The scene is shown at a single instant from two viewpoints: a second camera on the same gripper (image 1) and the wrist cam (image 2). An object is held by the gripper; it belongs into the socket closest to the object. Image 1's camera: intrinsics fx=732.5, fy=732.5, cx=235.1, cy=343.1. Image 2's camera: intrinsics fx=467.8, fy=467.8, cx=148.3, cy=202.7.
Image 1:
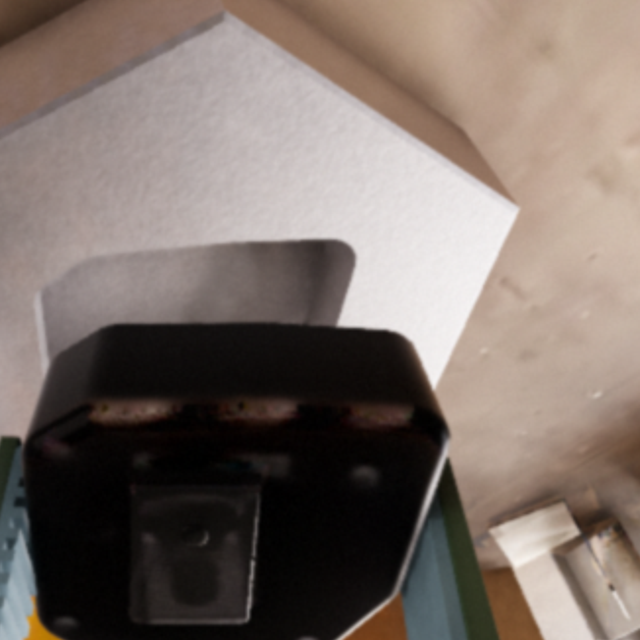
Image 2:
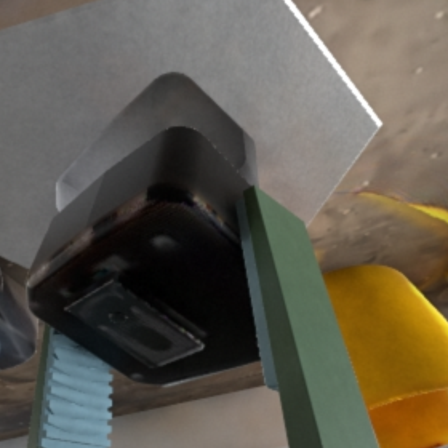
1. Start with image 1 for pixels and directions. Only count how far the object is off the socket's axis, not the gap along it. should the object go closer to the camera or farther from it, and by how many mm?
farther from the camera, 5 mm
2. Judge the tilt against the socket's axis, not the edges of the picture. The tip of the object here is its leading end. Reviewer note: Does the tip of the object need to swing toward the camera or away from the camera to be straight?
The tip needs to swing 15° toward the camera.
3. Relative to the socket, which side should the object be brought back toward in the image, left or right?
Left
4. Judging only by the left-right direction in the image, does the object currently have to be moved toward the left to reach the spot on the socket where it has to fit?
Yes
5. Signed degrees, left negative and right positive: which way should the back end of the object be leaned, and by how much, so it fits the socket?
+8°
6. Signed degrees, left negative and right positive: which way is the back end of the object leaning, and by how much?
-8°
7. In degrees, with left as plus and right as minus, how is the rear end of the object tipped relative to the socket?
+8°
